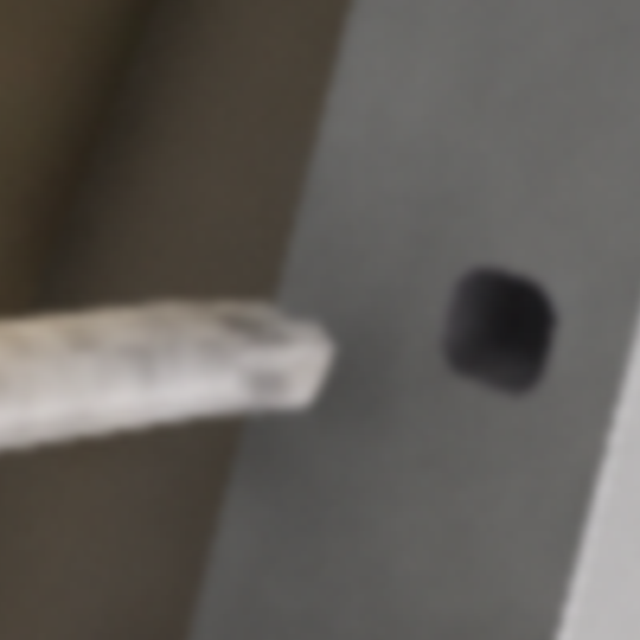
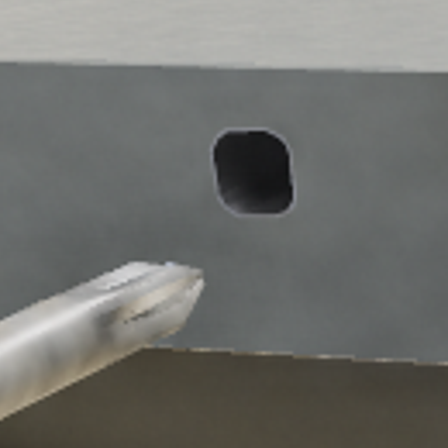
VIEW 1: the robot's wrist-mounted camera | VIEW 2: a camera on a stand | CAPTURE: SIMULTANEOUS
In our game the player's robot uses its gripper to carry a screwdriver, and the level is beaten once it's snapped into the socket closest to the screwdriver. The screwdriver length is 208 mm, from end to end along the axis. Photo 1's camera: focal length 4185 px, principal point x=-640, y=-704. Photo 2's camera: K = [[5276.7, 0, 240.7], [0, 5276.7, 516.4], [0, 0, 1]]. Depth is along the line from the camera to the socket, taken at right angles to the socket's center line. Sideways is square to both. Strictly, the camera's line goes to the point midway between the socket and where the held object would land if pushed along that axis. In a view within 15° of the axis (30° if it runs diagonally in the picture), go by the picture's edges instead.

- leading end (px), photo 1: x=322, y=351
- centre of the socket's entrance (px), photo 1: x=498, y=330
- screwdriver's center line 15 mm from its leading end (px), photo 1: x=189, y=368
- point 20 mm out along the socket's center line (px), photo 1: x=329, y=347
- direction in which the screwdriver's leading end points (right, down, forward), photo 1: [0.62, 0.14, 0.77]
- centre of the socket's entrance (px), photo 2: x=254, y=173
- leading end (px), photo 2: x=196, y=277
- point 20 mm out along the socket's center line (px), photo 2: x=97, y=250
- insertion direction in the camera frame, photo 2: [0.52, -0.31, 0.80]
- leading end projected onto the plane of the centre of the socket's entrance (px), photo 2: x=286, y=230
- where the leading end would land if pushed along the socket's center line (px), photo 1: x=421, y=341
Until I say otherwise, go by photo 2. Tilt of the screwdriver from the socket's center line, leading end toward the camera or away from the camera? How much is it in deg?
1° away
